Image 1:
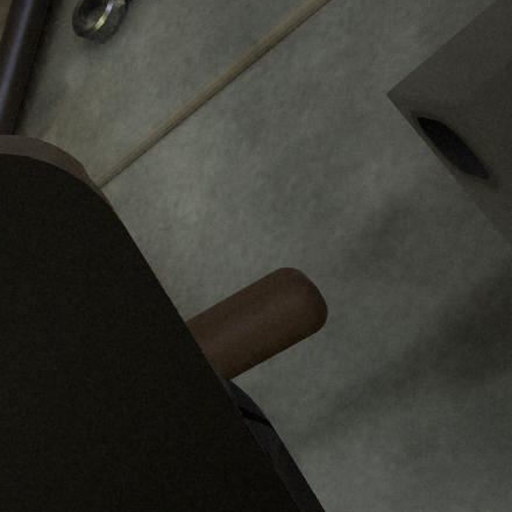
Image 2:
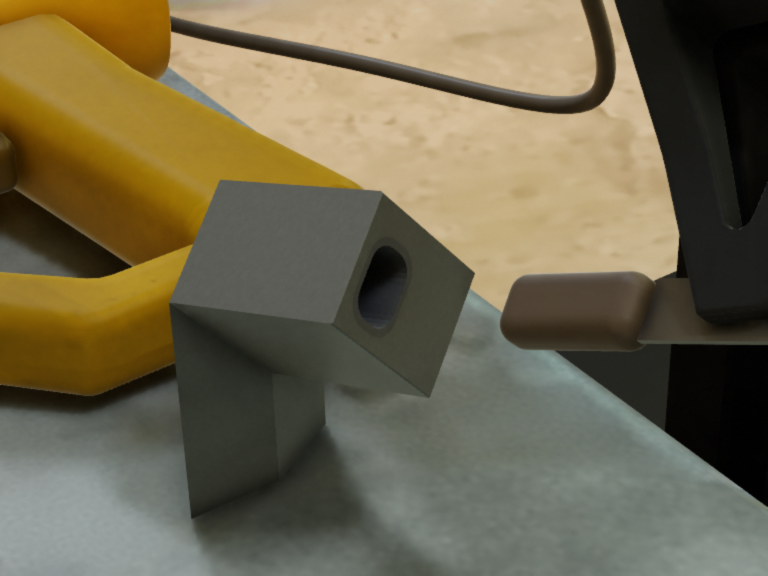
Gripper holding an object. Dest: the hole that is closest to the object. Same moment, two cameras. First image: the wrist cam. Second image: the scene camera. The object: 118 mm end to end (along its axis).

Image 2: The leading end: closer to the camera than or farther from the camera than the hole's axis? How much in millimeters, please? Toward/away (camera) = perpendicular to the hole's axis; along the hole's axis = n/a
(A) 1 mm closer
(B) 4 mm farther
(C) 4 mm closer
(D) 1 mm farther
B
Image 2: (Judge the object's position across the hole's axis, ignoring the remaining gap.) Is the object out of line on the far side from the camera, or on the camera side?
On the far side from the camera, 4 mm.
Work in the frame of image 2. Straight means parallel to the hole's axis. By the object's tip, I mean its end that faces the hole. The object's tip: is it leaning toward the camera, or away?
away
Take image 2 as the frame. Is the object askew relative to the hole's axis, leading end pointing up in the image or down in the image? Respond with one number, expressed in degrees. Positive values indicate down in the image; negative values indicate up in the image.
4.9
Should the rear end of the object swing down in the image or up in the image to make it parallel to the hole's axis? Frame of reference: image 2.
Down
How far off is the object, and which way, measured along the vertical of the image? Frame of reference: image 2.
2 mm toward the bottom
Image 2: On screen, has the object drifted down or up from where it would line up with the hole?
Down
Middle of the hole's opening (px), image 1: (452, 147)
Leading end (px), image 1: (316, 288)
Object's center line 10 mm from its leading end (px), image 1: (262, 319)
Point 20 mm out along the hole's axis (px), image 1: (347, 232)
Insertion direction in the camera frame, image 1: [0.73, -0.65, -0.22]
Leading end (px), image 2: (514, 311)
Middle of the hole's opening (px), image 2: (382, 287)
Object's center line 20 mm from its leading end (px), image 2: (593, 311)
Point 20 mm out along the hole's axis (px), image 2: (463, 296)
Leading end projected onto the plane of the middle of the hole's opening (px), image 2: (393, 297)
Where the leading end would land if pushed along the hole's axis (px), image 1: (467, 167)
